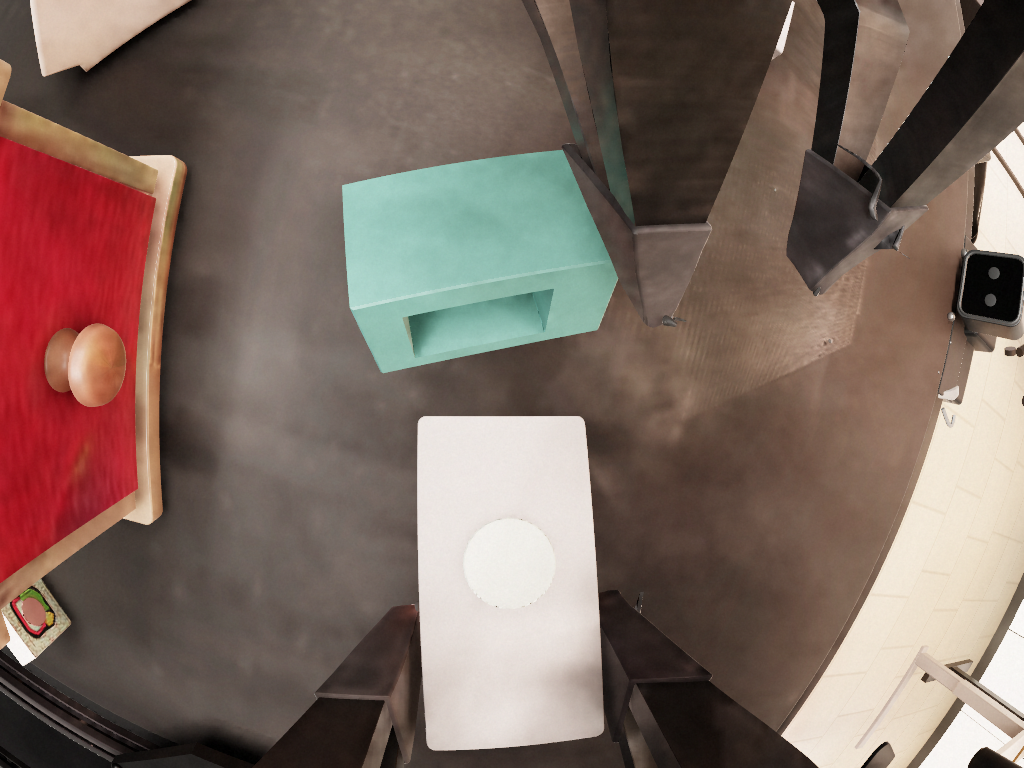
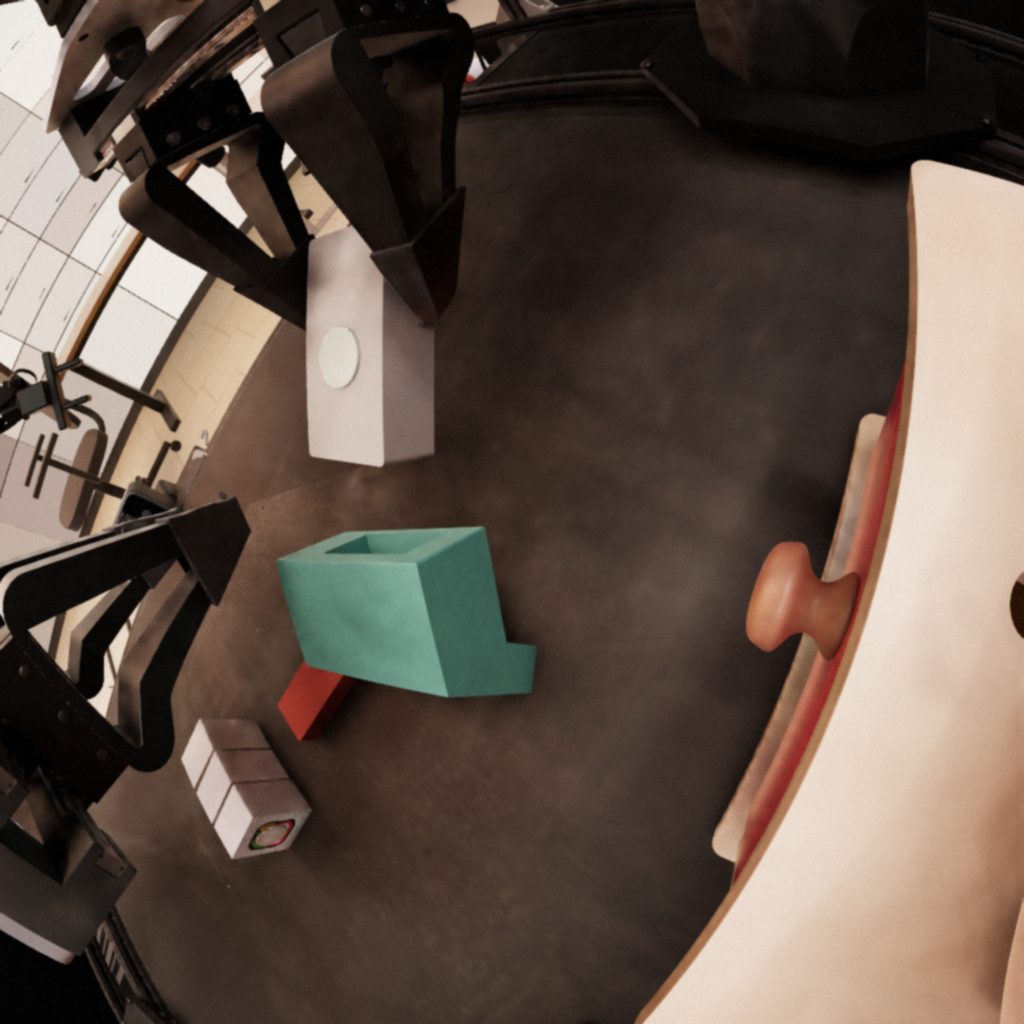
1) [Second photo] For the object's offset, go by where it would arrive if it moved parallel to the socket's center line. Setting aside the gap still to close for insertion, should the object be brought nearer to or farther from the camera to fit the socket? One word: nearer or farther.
farther
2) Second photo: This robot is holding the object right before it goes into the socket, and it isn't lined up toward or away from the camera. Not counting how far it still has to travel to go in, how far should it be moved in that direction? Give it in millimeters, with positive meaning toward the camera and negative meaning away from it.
-1.2 mm
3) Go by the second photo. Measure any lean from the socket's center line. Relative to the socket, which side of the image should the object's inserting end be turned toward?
Right
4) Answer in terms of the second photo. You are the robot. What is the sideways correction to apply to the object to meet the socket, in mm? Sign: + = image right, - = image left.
-1.4 mm
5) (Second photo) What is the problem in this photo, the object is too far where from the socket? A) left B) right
B
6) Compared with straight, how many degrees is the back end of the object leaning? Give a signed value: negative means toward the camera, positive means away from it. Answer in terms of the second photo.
-7°
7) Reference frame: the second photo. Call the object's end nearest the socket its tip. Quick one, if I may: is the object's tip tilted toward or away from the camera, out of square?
Away
